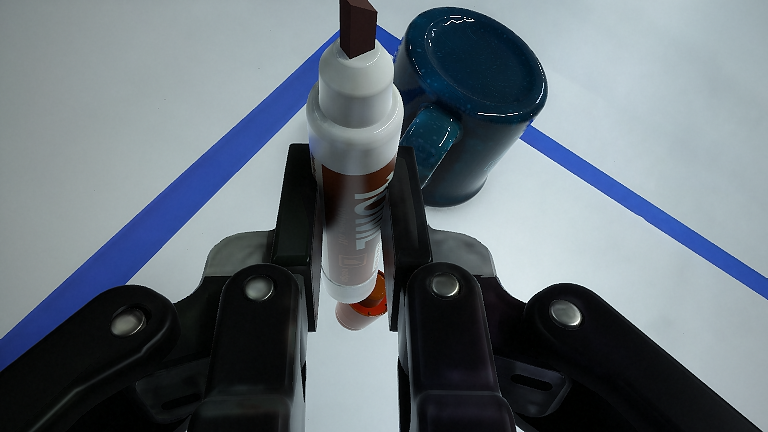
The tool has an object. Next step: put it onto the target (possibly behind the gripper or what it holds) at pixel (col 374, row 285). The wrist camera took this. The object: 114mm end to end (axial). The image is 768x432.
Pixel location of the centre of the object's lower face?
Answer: [349, 277]

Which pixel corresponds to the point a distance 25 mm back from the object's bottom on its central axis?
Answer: [350, 249]

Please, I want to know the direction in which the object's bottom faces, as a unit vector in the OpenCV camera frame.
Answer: [-0.07, 0.45, 0.89]

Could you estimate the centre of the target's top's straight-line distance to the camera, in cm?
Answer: 17.6 cm

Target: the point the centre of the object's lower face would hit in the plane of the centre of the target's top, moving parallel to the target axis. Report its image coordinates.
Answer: [347, 281]

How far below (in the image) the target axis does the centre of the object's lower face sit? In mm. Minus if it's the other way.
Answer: -0.1

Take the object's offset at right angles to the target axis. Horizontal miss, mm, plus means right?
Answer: -9.7 mm

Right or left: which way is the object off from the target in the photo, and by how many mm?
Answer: Left, 9.7 mm

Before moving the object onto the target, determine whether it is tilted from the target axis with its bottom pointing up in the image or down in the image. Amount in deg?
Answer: Up, 5 degrees

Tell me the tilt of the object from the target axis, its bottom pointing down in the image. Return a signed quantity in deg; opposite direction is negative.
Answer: -5

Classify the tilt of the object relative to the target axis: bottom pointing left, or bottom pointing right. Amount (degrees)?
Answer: Right, 14 degrees

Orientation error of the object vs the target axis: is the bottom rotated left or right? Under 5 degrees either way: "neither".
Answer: Right
